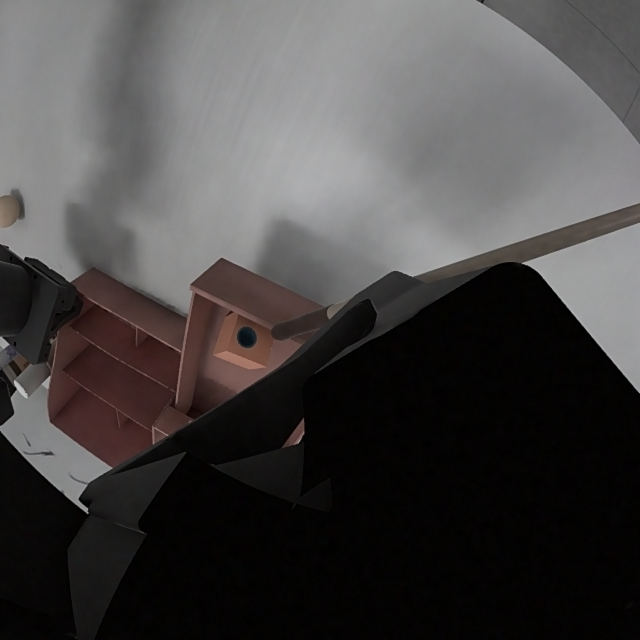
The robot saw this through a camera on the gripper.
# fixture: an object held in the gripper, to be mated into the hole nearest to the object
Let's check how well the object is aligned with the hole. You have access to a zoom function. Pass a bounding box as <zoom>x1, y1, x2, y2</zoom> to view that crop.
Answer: <zoom>220, 280, 350, 410</zoom>
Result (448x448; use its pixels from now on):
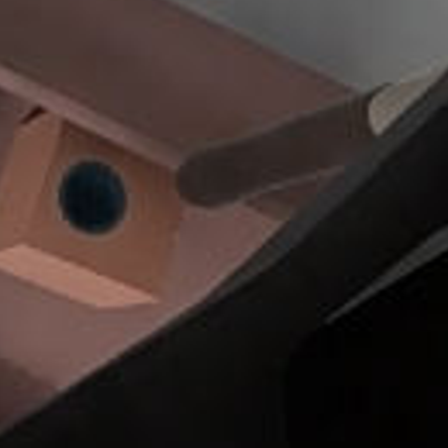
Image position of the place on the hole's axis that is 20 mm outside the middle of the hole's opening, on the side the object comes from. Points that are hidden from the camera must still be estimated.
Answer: (152, 177)
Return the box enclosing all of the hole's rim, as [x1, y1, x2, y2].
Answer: [63, 167, 121, 229]
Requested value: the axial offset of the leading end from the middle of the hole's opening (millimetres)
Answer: 26.6 mm
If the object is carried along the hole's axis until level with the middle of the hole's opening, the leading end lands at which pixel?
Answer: (113, 208)
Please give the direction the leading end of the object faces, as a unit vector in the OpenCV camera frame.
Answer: [-0.53, 0.17, 0.83]
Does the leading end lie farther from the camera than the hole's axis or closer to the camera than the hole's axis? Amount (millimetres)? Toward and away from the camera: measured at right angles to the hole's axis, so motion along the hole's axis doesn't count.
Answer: farther, 2.8 mm
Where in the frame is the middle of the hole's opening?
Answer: (92, 198)
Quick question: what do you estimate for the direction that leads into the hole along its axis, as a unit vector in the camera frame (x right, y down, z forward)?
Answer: [-0.60, 0.18, 0.78]
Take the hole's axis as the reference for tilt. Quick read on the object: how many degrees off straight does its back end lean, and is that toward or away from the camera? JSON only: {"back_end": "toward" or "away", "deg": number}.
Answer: {"back_end": "toward", "deg": 5}
